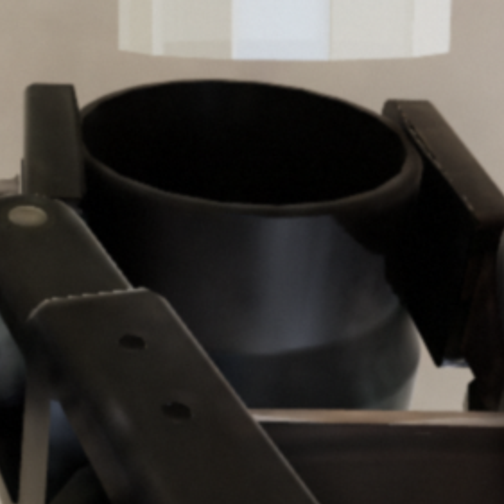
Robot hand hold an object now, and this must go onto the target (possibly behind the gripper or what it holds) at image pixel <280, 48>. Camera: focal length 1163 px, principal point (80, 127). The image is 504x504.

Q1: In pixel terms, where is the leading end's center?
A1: (240, 134)
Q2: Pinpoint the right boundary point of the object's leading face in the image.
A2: (422, 148)
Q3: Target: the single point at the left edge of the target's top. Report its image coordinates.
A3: (119, 46)
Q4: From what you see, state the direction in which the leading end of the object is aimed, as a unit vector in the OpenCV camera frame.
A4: [0.02, -0.93, -0.37]
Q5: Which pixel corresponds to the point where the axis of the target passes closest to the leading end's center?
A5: (277, 138)
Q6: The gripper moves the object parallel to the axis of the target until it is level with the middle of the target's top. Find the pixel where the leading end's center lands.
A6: (242, 46)
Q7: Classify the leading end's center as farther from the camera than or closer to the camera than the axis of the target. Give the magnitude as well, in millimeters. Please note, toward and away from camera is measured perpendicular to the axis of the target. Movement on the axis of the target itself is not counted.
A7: Unclear from this view: somewhere between 3.0 mm closer and 12.0 mm farther. A closer look or another angle would help.
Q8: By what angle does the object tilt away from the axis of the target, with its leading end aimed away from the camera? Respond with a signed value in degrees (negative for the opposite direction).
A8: -14.1
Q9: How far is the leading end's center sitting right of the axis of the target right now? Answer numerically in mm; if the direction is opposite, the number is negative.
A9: -4.8
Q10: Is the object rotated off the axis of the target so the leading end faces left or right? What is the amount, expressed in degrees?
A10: right, 3.3°
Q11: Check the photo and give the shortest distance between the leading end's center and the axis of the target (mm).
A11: 5.7 mm
